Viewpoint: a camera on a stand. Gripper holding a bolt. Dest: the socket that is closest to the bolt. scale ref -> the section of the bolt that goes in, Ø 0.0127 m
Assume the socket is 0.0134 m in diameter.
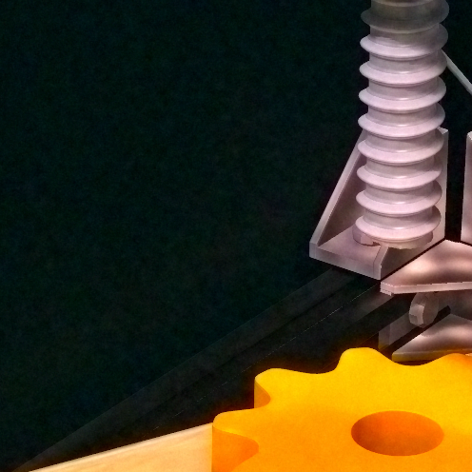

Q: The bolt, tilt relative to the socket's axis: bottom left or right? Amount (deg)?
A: 0°

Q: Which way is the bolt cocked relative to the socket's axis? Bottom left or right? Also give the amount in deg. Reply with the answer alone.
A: 0°

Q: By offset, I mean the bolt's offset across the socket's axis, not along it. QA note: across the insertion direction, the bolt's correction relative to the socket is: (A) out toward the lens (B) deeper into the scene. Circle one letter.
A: A

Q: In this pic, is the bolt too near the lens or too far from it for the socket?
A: Too far
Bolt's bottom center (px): [394, 234]
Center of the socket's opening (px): [397, 432]
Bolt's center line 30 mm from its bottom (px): [400, 41]
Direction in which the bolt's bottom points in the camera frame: [-0.04, 0.86, 0.51]
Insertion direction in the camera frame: [-0.04, 0.87, 0.50]
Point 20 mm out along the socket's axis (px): [402, 311]
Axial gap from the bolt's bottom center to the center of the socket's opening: 31 mm
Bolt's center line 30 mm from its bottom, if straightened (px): [401, 40]
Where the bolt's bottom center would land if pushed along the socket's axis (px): [387, 420]
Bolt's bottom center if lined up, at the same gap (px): [404, 245]
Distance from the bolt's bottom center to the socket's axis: 4 mm
